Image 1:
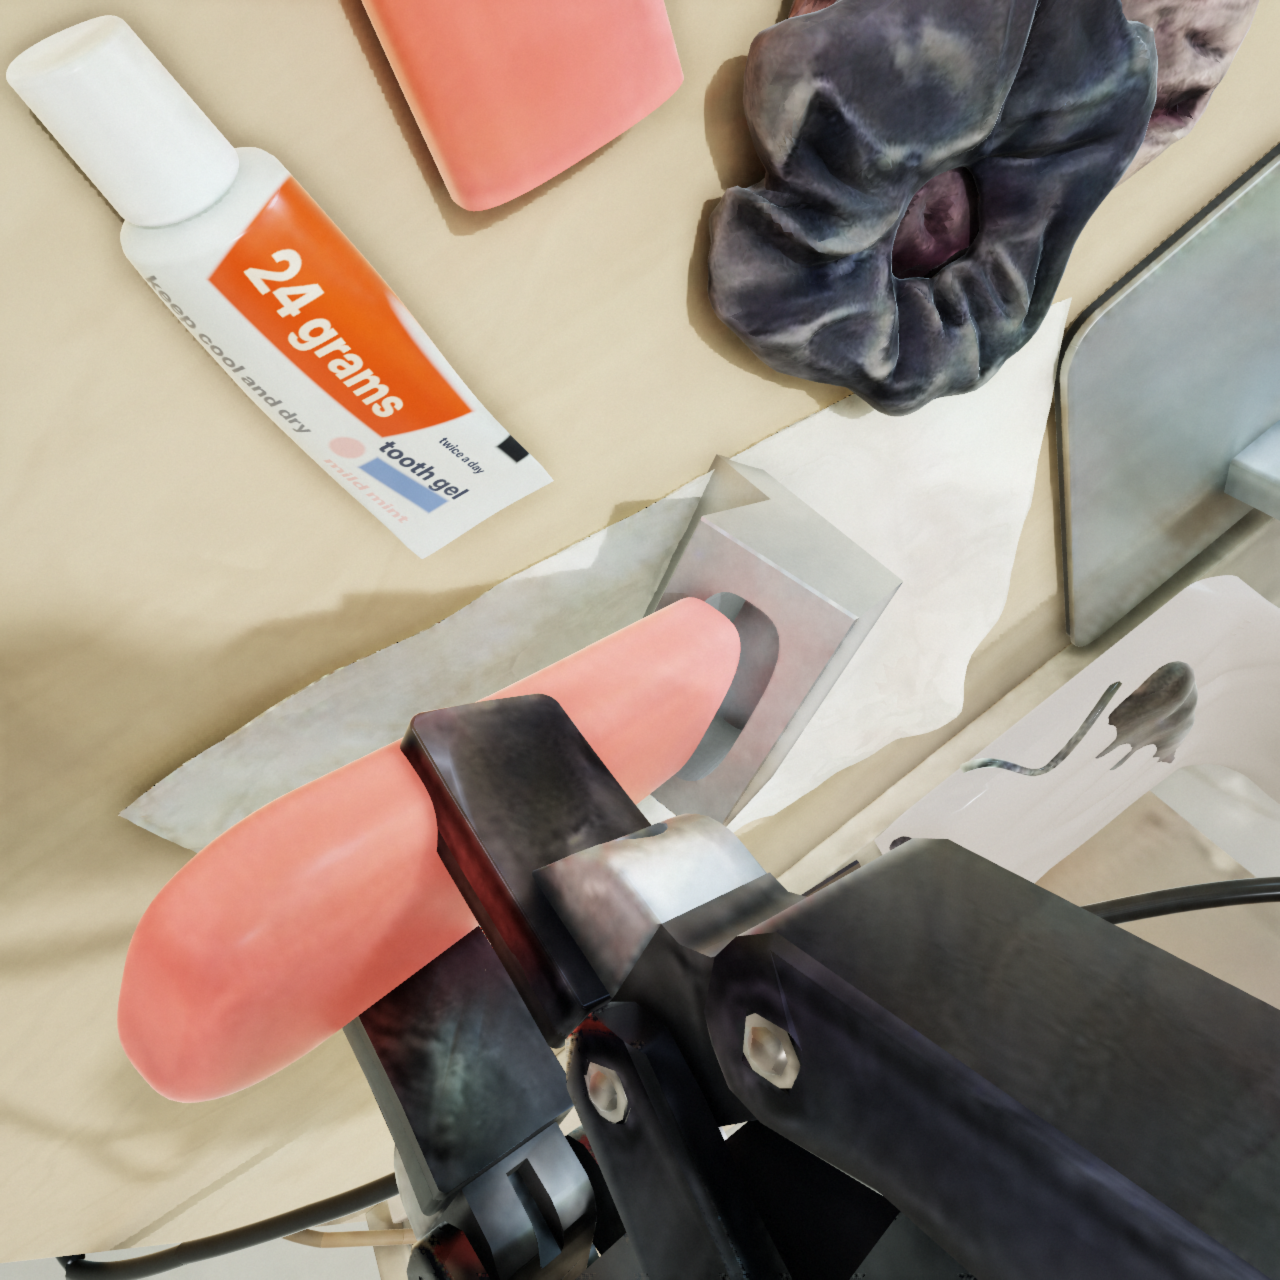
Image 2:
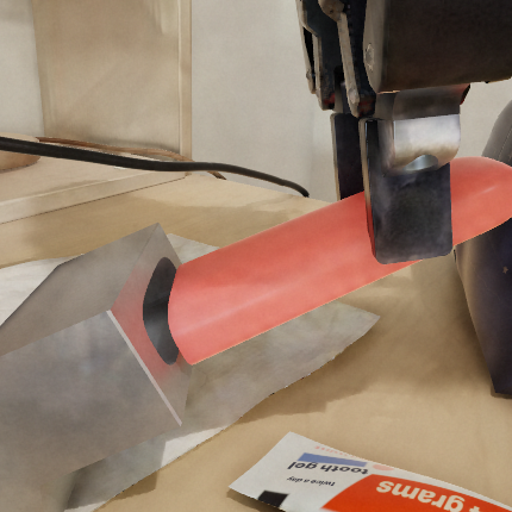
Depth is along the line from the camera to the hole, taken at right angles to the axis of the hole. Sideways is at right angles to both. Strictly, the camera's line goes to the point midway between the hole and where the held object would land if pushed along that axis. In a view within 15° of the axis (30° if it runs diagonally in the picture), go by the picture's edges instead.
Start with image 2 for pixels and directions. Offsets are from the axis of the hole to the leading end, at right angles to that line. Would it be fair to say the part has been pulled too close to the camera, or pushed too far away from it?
pushed
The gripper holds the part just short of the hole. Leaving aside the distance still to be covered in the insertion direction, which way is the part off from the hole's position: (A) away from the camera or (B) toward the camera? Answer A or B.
A
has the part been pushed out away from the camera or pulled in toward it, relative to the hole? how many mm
pushed out away from the camera, 4.8 mm
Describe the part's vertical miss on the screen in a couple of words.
Too far down
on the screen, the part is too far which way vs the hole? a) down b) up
a
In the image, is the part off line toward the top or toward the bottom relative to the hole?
Toward the bottom
